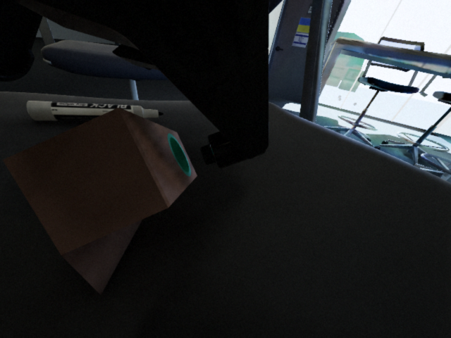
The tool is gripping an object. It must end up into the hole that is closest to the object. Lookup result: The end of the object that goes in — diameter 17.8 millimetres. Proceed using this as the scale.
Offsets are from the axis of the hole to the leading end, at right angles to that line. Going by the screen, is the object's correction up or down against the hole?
The correction is up on the screen.
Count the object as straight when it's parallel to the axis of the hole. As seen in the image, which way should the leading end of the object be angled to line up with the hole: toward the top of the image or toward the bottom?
bottom
